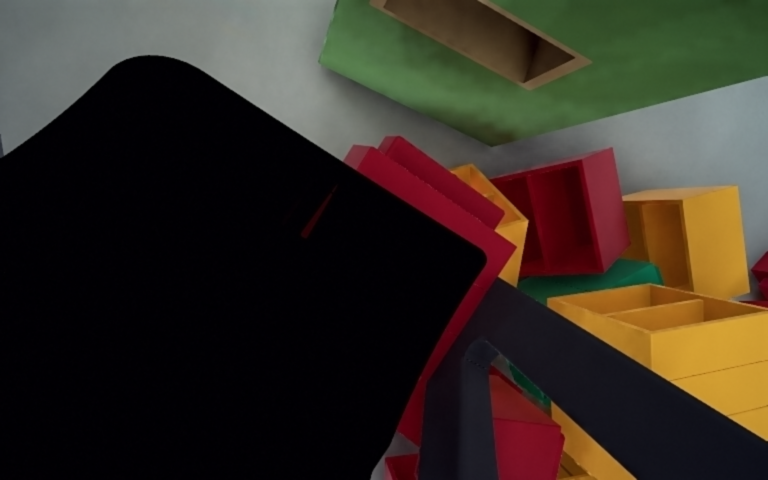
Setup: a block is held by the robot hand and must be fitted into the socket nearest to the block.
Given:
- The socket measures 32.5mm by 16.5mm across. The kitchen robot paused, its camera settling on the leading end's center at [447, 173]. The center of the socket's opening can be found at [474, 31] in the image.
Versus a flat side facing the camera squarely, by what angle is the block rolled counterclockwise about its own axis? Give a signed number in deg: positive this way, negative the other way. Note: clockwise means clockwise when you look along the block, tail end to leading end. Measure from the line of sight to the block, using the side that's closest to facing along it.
-22
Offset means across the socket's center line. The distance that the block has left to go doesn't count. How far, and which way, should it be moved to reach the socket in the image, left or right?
4 mm left
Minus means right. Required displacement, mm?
4 mm
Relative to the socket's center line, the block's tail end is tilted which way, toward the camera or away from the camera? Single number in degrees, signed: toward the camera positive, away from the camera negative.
-4
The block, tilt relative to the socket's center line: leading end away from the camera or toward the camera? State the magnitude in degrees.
toward, 4°
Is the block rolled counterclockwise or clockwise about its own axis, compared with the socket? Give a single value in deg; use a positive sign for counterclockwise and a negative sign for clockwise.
-4
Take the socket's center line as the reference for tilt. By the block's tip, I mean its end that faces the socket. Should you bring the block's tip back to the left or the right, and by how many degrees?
The left, 12°
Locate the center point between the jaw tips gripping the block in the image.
[392, 251]
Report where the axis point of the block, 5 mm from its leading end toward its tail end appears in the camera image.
[431, 196]
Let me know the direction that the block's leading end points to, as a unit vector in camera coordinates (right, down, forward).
[0.54, -0.84, -0.06]
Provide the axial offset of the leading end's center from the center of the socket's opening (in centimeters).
2.6 cm
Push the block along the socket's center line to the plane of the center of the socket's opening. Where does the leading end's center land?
[497, 40]
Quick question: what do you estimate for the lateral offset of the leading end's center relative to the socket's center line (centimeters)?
0.4 cm
